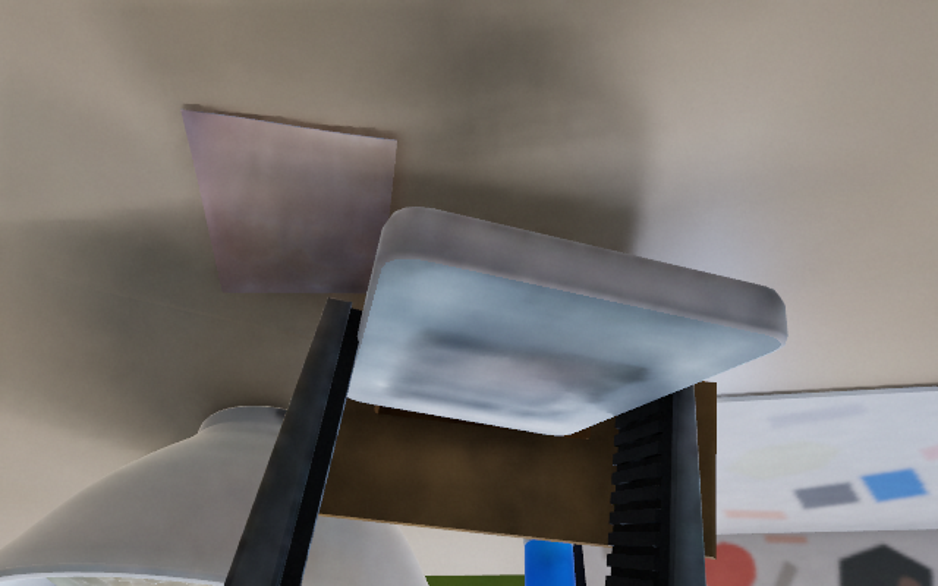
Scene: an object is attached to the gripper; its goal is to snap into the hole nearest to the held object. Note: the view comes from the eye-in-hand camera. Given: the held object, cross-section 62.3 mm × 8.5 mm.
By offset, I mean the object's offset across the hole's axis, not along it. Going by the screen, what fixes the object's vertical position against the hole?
Bring it lower

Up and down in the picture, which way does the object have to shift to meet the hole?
Down

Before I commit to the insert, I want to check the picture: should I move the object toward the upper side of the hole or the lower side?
Move it toward the lower side in the picture.

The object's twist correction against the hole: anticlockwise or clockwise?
The twist correction is anticlockwise.

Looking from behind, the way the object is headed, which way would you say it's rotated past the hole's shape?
Clockwise.

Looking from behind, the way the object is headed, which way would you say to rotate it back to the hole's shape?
Counterclockwise.

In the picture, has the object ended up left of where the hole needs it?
Yes

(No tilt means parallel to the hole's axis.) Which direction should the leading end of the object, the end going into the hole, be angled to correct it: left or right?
right

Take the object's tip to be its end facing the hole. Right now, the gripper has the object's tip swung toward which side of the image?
Left

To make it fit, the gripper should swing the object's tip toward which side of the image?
Right

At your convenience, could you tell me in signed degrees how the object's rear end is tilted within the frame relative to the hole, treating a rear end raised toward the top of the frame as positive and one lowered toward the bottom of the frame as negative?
+7°

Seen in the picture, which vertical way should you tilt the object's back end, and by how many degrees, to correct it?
Down, 7°

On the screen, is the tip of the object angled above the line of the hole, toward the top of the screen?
No
